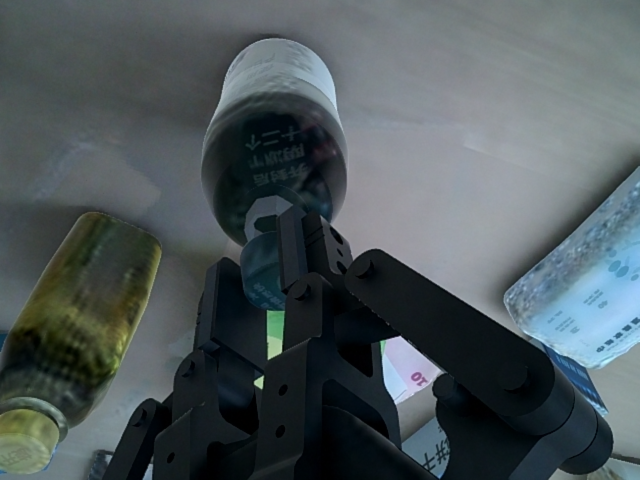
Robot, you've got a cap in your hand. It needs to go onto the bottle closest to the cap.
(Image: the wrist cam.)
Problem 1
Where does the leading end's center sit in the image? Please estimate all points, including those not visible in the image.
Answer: (276, 256)
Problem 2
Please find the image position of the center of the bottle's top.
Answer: (271, 234)
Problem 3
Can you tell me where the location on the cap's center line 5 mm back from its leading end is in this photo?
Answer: (278, 266)
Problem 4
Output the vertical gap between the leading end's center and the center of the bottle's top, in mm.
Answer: 18.5 mm
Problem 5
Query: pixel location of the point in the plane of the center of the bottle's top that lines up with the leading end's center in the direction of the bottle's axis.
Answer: (277, 227)
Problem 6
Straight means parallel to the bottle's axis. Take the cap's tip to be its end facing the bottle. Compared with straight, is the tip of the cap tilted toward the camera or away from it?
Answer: The tip is tilted 8° toward the camera.
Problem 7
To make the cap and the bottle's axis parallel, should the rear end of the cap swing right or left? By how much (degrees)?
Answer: left, 8 degrees
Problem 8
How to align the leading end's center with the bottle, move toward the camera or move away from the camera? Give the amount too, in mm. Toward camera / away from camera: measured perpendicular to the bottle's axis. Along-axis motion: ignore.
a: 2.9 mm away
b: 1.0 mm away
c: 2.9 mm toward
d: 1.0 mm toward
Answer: a
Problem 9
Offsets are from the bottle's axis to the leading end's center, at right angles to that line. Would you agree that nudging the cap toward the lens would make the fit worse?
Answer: Yes
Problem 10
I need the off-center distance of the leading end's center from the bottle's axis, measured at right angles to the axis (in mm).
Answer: 3.6 mm
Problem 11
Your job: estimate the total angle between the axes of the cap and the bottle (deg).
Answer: 12 degrees
